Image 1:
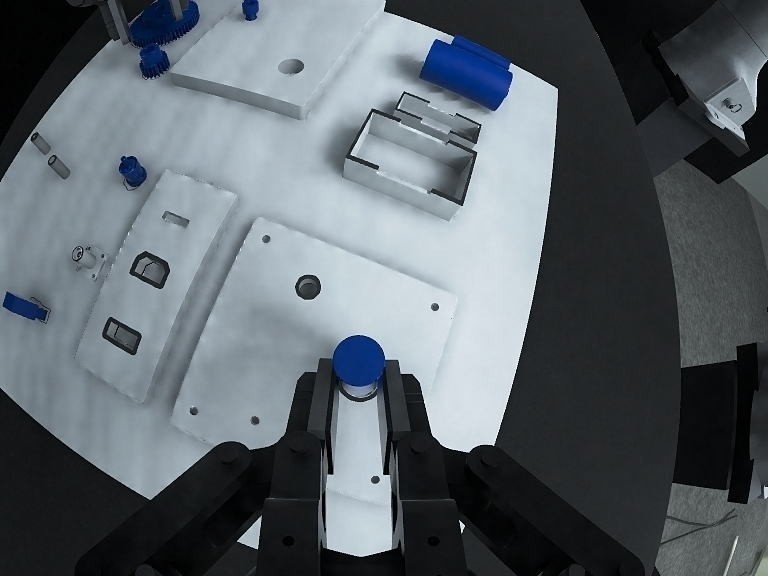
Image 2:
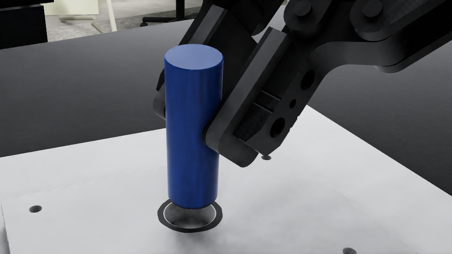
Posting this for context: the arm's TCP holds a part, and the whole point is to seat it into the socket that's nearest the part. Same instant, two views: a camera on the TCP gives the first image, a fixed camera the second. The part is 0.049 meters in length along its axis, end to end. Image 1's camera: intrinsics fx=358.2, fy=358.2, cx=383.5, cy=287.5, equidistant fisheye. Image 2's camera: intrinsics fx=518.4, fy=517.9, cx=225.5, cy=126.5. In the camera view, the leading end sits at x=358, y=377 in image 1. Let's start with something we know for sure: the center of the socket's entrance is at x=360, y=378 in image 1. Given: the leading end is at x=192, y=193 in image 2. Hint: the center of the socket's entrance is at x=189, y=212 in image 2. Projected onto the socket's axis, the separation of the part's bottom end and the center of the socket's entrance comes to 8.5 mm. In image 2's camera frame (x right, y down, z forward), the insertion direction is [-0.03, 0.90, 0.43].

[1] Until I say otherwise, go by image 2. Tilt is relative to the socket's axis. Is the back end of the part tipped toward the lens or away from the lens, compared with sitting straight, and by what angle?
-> Toward the lens, 9°
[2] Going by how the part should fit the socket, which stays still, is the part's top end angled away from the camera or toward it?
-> The top end is angled 9 degrees toward the camera.
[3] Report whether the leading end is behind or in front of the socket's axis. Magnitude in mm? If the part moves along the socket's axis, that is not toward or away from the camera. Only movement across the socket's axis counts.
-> 2 mm in front
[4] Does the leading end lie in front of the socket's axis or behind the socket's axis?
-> In front
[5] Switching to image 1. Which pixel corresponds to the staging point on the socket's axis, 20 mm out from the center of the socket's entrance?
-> x=366, y=378
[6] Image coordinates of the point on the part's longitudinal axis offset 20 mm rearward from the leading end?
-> x=358, y=372
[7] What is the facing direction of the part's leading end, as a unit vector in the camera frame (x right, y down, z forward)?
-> [-0.07, 0.35, 0.93]
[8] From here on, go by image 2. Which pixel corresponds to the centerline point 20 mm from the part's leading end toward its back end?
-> x=193, y=143
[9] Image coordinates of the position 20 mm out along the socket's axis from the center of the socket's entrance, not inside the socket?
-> x=190, y=159
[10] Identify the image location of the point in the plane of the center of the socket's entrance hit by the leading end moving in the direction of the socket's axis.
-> x=192, y=215
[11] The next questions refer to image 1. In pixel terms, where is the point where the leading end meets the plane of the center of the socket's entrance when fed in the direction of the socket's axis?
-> x=356, y=377
